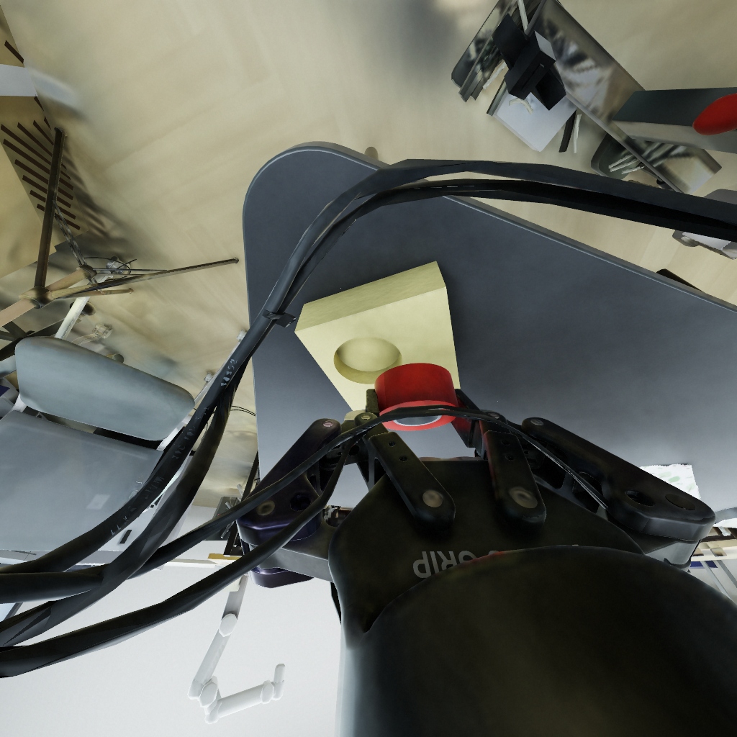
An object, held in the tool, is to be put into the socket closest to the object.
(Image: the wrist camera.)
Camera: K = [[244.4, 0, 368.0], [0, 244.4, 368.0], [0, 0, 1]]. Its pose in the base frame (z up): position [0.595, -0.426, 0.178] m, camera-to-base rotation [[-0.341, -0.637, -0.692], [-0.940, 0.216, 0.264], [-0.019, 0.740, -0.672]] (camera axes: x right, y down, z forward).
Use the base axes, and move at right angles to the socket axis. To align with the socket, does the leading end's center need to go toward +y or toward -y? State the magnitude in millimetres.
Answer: 31 mm +y

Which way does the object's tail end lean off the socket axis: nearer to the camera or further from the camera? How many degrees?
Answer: 10° further

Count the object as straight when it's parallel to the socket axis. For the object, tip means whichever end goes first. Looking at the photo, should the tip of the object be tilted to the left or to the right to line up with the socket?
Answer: To the right.

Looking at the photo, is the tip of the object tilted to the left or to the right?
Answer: To the left.

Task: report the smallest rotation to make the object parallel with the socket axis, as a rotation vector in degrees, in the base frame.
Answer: [1, 10, 0]

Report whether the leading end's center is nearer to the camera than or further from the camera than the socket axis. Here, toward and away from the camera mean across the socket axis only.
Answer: Nearer

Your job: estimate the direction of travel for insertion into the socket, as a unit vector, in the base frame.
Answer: [0.00, 0.00, -1.00]

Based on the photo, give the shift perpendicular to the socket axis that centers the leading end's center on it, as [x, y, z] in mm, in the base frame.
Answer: [4.5, 30.8, 0.0]

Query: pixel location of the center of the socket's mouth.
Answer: (367, 362)

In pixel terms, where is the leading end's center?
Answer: (412, 383)

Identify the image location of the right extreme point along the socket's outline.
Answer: (402, 360)

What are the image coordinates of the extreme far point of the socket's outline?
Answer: (370, 384)

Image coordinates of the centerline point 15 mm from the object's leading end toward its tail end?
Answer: (415, 404)

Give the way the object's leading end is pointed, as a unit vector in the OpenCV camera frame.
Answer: [-0.03, -0.85, 0.53]

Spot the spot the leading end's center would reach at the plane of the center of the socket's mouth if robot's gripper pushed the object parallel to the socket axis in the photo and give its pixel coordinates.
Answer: (408, 357)
